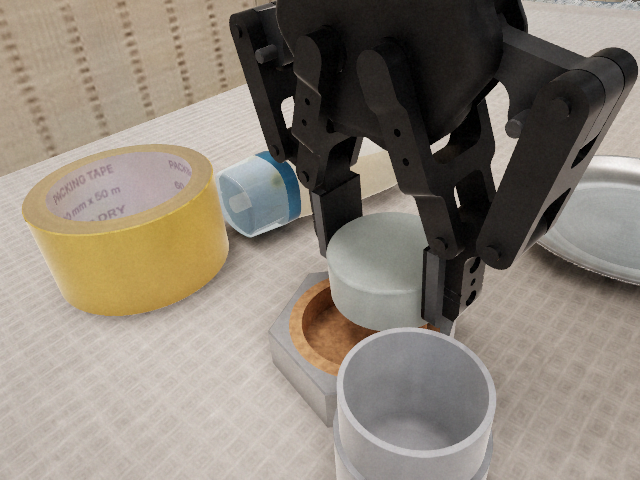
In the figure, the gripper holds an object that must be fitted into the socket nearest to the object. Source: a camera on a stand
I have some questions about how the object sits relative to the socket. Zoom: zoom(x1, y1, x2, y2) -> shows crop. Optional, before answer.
zoom(220, 170, 500, 450)
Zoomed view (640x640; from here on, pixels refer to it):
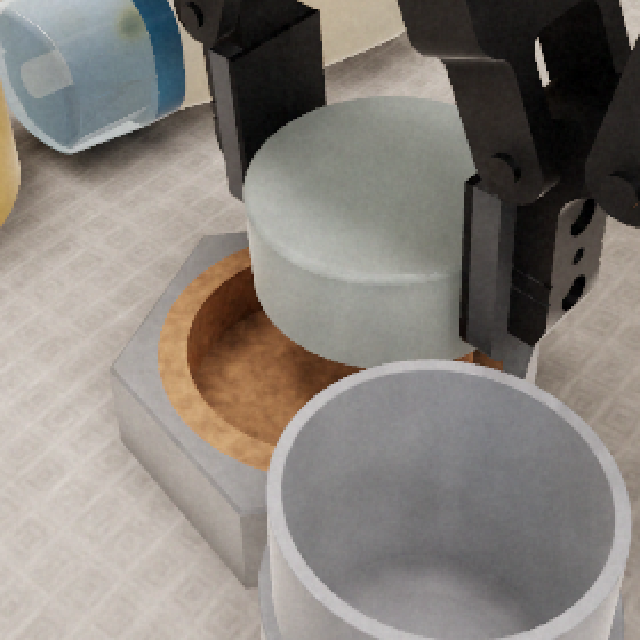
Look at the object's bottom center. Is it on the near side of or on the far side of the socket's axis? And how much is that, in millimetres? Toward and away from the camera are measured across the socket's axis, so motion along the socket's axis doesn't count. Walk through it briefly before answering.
Bottom at (388, 266), socket at (327, 341)
Gap along the axis ≈ 8.3 mm
Pushed straight in, it lands at (388, 299)
Its miss has a component of 44.0 px to the far side
Scale that way ≈ 3.67 px/mm
Offset = 44.0 / 3.67 = 12.0 mm
Answer: far side, 12.0 mm
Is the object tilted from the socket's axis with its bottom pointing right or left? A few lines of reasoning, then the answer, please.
Bottom at (388, 266)
20 mm back along its center line: (386, 186)
If it were straight, that would be at (391, 182)
The difference has a component of 4.6 px left
At about 5.63 px/mm, that's 4.6 / 5.63 = 0.8 mm
Its top leans asin(0.8 / 20) = 2° that way, so its bottom points right
Answer: right
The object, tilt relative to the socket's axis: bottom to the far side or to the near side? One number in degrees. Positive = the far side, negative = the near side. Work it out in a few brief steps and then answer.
Bottom at (388, 266)
20 mm back along its center line: (386, 186)
If it were straight, that would be at (391, 182)
The difference has a component of 3.4 px to the near side
At about 3.36 px/mm, that's 3.4 / 3.36 = 1.0 mm
Its top leans asin(1.0 / 20) = 3° that way, so its bottom points to the far side
Answer: +3
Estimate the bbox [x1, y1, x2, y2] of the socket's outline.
[187, 249, 472, 454]
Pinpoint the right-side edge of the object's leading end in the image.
(528, 265)
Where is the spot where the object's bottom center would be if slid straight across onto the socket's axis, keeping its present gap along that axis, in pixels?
(327, 308)
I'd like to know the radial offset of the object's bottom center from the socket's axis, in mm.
16.5 mm
